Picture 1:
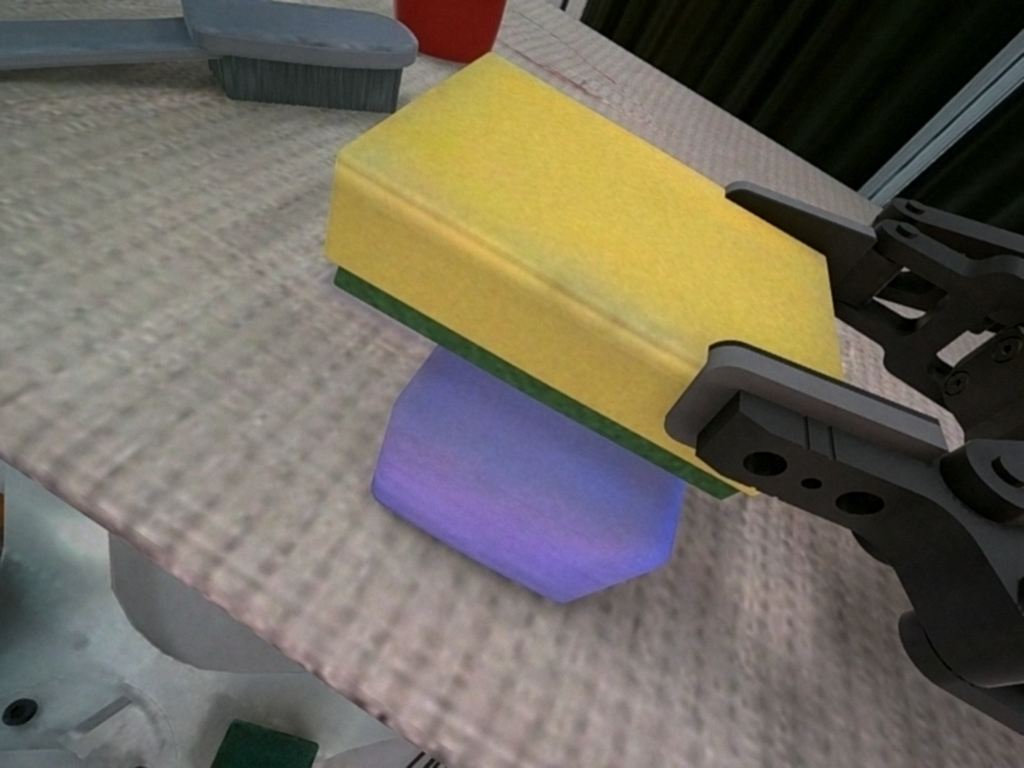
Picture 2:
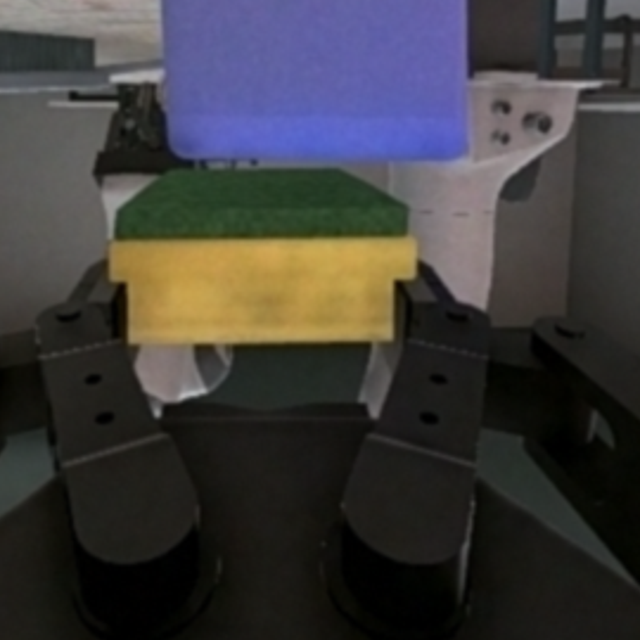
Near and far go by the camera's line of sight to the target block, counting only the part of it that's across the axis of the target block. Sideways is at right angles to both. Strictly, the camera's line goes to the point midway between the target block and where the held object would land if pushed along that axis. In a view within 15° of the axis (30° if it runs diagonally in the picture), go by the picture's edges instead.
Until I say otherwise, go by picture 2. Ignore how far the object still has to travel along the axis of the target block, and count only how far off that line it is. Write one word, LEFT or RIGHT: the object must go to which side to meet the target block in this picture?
RIGHT
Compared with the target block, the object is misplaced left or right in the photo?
Left
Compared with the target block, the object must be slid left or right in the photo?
Right
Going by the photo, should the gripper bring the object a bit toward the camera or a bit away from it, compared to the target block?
A bit toward the camera, 10 mm.
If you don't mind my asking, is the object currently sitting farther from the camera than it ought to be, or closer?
farther
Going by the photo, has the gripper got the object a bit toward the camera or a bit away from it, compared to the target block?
A bit away from the camera, 10 mm.
